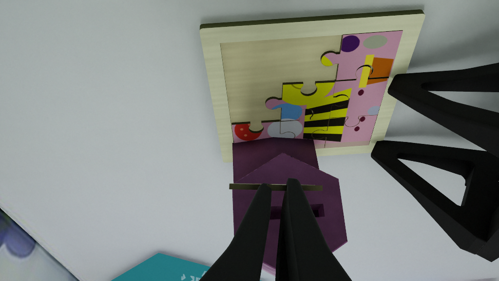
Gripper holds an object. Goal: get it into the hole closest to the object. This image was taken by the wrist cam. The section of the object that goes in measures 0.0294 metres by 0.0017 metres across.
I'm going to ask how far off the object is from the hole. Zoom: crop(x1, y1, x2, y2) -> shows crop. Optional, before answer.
crop(100, 51, 330, 281)
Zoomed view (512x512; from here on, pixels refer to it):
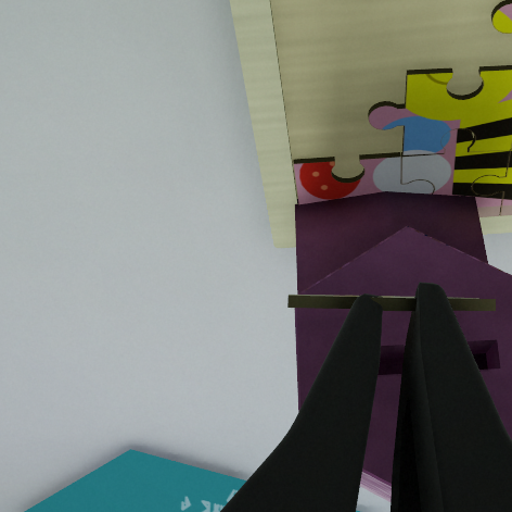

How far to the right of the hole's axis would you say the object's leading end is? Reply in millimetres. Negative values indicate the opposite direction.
-12

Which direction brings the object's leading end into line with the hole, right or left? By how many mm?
right, 12 mm

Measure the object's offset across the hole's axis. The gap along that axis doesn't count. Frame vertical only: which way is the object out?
Toward the top

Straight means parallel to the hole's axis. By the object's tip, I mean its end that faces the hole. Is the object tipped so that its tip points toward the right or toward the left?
Its tip points toward the left.

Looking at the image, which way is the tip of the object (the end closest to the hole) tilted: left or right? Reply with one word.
left

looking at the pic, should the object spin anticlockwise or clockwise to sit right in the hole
anticlockwise

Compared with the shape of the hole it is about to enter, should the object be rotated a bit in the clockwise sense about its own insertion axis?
No

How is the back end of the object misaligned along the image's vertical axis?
Tilted down

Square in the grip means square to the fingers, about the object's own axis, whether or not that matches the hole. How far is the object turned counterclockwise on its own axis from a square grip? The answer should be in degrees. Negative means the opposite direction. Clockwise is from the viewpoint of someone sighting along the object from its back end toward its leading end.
+7

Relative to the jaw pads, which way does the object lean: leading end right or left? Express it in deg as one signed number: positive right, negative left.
-3
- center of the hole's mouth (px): (419, 358)
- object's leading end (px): (368, 300)
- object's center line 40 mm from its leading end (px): (390, 303)
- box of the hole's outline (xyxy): [339, 339, 500, 377]
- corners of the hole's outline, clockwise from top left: (339, 348), (497, 339), (500, 368), (340, 377)
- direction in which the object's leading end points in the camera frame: [-0.04, 0.10, 0.99]
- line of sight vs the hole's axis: 13°

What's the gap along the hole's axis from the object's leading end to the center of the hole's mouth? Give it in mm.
Unclear from nearly end-on: about 18 to 38 mm. A side view would help.
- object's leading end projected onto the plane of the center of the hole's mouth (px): (362, 334)
